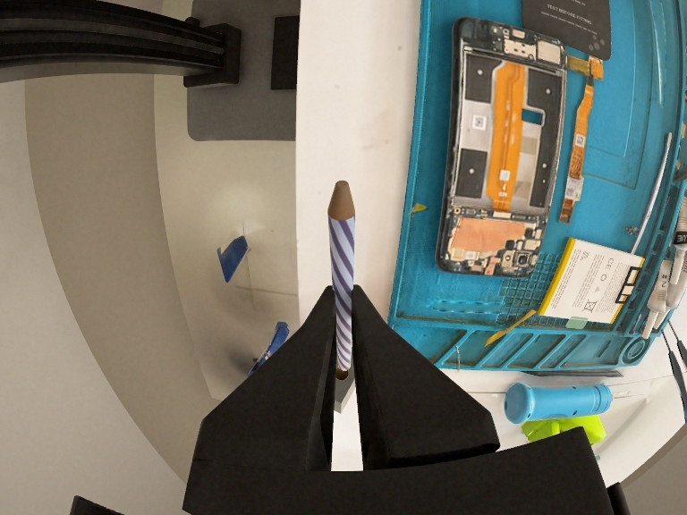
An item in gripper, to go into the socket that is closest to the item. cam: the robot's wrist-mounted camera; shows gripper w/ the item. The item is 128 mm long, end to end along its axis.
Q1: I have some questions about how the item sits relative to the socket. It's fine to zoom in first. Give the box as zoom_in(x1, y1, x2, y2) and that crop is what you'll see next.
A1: zoom_in(290, 310, 390, 410)
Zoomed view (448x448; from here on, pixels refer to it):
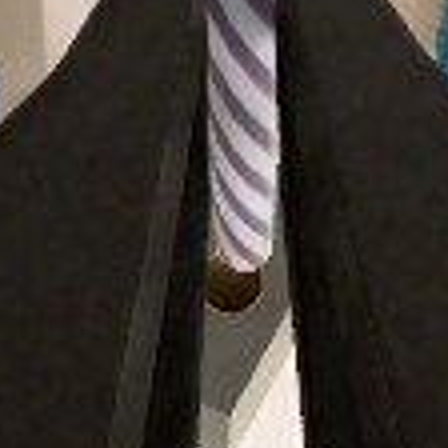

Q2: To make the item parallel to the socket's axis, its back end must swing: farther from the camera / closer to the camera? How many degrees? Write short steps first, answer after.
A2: If it were straight, the item would be seen about 18° from end-on
It's seen about 19° from end-on
Its back end leans 19 - 18 = 1° farther from the camera, so its leading end points closer to the camera
So: Closer, 1°

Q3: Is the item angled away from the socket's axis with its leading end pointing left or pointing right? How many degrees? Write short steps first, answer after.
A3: Leading end at (243, 245)
50 mm back along its center line: (240, 80)
If it were straight, that would be at (251, 90)
The difference has a component of 10.7 px left
At about 10.05 px/mm, that's 10.7 / 10.05 = 1.1 mm
Its back end leans asin(1.1 / 50) = 1° that way, so its leading end points right
So: Right, 1°

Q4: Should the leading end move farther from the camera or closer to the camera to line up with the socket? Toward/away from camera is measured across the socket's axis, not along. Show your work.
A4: Leading end at (243, 245), socket at (230, 282)
Gap along the axis ≈ 29.9 mm
Pushed straight in, it lands at (241, 305)
Its miss has a component of 22.7 px closer to the camera
Scale that way ≈ 6.16 px/mm
Offset = 22.7 / 6.16 = 3.7 mm
So: Farther
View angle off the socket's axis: 17°
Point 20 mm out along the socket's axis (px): (231, 242)
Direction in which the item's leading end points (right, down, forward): [0.01, 0.64, 0.77]
